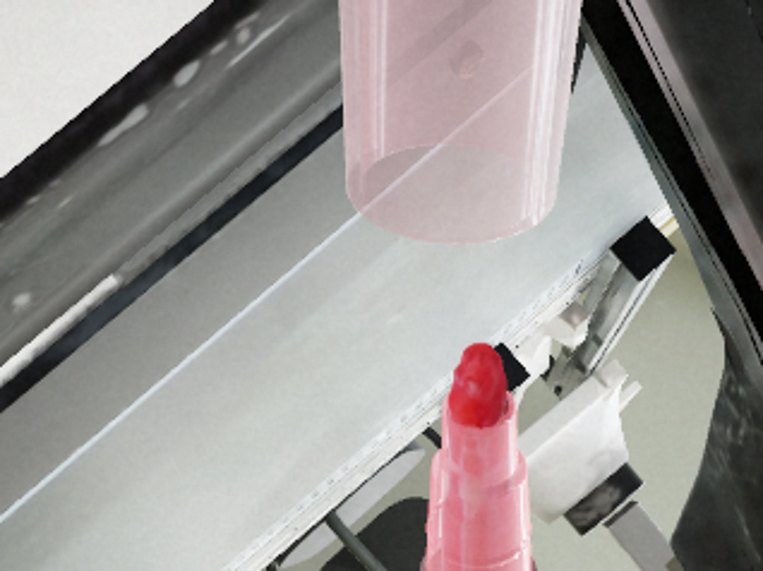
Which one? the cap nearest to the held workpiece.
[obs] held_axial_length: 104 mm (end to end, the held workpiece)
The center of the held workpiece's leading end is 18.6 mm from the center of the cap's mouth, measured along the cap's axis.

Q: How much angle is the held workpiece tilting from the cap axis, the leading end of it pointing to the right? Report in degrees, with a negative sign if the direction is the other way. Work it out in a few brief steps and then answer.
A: Leading end at (481, 345)
20 mm back along its center line: (480, 527)
If it were straight, that would be at (467, 528)
The difference has a component of 12.8 px to the right
At about 11.11 px/mm, that's 12.8 / 11.11 = 1.2 mm
Its back end leans asin(1.2 / 20) = 3° that way, so its leading end points to the left
=> -3
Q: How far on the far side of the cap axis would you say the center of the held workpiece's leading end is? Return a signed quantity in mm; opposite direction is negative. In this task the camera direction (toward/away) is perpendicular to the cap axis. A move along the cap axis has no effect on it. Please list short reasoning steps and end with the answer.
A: Leading end at (481, 345), cap at (451, 188)
Gap along the axis ≈ 18.6 mm
Pushed straight in, it lands at (499, 113)
Its miss has a component of 78.4 px further from the camera
Scale that way ≈ 7.72 px/mm
Offset = 78.4 / 7.72 = 10.2 mm
=> 10.2
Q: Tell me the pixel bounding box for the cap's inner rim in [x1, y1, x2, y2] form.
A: [360, 145, 540, 237]
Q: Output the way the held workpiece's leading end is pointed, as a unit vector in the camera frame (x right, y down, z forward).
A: [-0.02, -0.68, -0.74]
